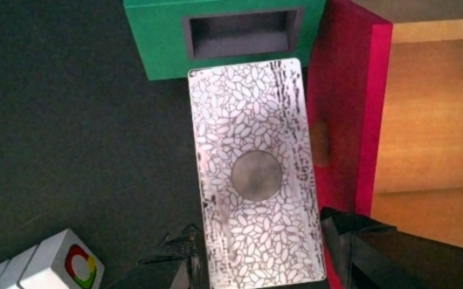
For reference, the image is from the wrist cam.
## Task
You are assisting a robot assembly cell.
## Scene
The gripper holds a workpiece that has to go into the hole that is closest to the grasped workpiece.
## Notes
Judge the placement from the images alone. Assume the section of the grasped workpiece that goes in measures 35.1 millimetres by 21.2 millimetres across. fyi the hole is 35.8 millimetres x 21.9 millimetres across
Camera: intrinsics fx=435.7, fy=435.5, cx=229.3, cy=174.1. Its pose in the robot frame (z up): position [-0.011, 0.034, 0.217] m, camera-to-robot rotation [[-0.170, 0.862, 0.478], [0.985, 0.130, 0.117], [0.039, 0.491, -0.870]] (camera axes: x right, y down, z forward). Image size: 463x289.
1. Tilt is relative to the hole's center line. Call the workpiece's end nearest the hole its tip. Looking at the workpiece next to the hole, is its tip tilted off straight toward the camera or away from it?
Its tip is tilted off toward the camera.
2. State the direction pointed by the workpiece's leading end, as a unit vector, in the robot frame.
[-0.85, -0.25, -0.47]
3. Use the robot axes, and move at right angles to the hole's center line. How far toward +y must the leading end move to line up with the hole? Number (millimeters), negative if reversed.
3
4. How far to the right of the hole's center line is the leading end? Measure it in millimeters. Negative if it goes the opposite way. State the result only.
-2
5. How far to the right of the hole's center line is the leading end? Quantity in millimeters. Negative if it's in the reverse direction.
-2
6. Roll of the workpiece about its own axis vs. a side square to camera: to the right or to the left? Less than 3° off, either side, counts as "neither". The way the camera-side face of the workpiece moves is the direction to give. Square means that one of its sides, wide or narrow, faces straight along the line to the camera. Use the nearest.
Right
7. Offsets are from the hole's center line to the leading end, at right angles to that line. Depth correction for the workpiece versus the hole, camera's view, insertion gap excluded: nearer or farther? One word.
farther
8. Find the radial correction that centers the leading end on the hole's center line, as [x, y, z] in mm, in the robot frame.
[2.2, 2.6, -2.5]
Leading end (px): [241, 70]
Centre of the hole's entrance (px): [242, 35]
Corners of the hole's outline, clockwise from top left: [188, 18], [297, 9], [289, 50], [194, 58]
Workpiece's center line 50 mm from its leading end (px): [259, 220]
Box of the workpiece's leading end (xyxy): [187, 56, 299, 82]
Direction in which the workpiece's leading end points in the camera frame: [-0.12, -0.99, -0.02]
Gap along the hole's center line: 16 mm
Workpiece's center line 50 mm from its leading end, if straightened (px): [260, 216]
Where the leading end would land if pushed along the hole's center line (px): [236, 29]
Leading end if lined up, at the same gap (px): [247, 75]
